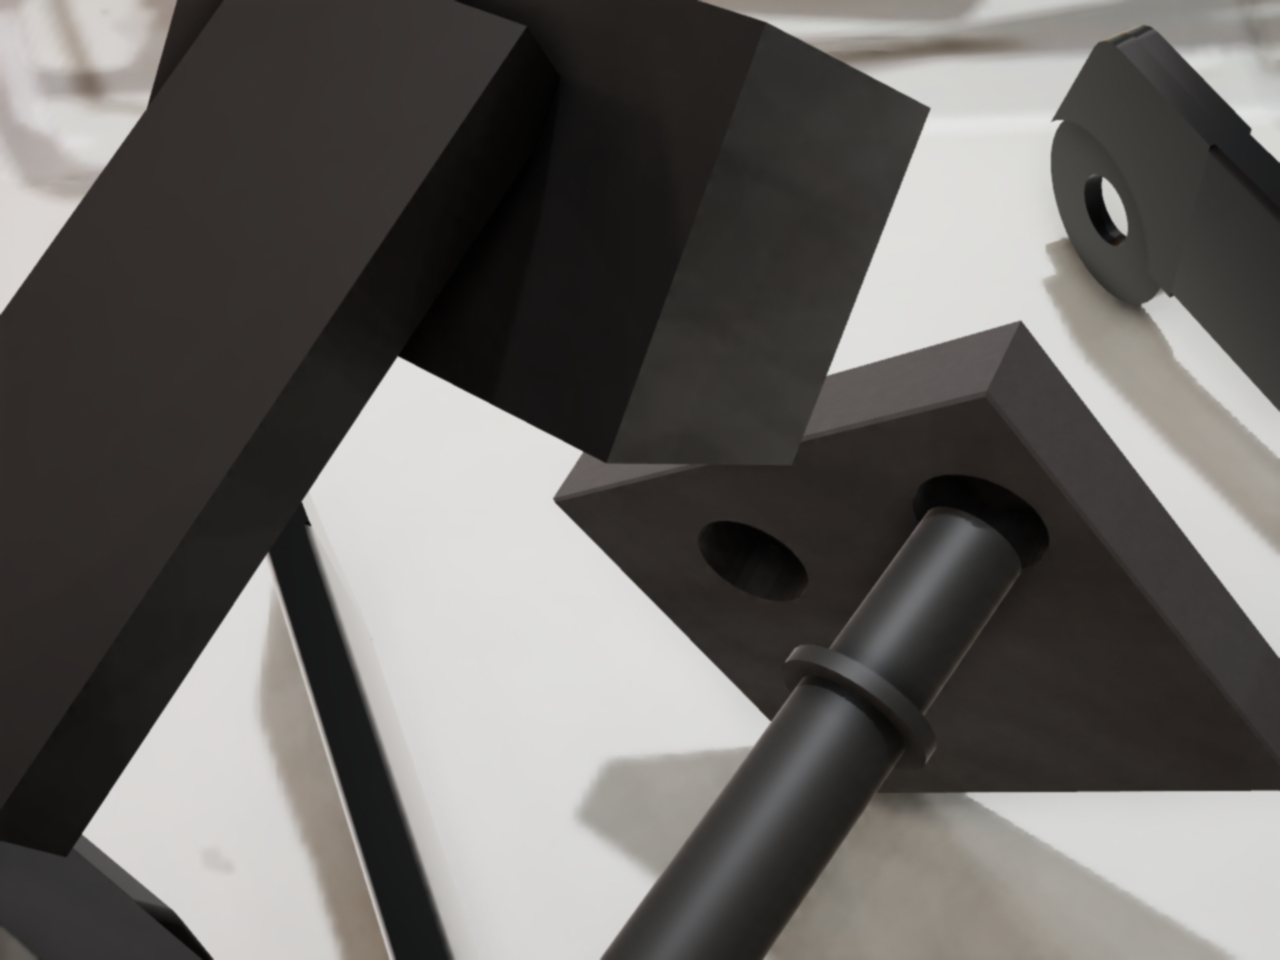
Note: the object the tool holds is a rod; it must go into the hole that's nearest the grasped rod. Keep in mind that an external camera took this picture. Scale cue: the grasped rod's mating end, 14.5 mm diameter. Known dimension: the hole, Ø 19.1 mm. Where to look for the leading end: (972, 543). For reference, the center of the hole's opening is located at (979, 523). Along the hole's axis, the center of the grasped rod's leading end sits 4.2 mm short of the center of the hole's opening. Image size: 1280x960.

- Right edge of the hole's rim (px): (1046, 553)
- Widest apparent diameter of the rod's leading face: 111 px
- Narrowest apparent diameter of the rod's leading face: 49 px
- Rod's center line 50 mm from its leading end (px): (761, 846)
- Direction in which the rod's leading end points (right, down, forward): [0.59, -0.72, 0.36]
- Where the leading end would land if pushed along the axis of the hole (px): (983, 520)
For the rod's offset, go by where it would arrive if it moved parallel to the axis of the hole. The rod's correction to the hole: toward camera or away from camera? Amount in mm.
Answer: Away from camera, 0.9 mm.
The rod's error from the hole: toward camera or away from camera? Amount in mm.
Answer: Toward camera, 0.9 mm.
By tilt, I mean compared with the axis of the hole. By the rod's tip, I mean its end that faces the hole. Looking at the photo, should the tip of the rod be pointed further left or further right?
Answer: It should be pointed further left.
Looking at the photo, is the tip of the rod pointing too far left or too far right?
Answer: It's pointing too far right.
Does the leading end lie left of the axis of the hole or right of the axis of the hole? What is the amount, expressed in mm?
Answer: Right, 0.3 mm
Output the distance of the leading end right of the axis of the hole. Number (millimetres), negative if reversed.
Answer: 0.3
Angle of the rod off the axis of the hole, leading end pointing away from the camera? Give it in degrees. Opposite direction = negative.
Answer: -8
